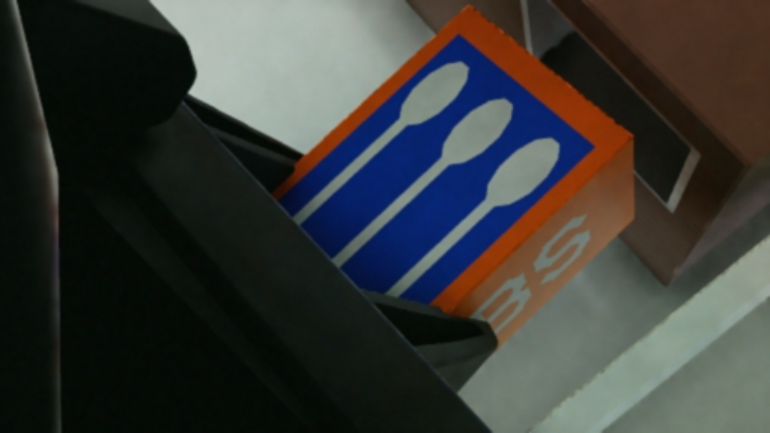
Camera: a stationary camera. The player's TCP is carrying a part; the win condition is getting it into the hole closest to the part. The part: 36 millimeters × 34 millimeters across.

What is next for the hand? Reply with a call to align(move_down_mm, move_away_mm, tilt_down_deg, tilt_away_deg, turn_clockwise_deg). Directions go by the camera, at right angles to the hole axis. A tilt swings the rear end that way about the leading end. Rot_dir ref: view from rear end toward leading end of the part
align(2.7, 1.8, -4, 4, 9)

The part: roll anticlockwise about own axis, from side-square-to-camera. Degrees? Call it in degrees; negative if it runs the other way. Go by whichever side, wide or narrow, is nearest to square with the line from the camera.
23

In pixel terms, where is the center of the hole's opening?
(600, 99)

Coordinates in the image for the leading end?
(556, 115)

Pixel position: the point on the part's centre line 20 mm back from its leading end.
(471, 194)

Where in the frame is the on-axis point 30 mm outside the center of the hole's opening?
(466, 209)

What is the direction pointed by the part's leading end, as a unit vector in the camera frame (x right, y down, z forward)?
[0.73, -0.68, 0.06]

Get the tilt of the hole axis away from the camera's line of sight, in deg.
76

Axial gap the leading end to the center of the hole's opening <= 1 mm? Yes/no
No

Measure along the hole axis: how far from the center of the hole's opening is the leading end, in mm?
8.0 mm

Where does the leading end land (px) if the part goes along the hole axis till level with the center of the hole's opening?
(592, 85)

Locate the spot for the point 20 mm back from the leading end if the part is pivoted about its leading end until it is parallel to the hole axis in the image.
(465, 189)
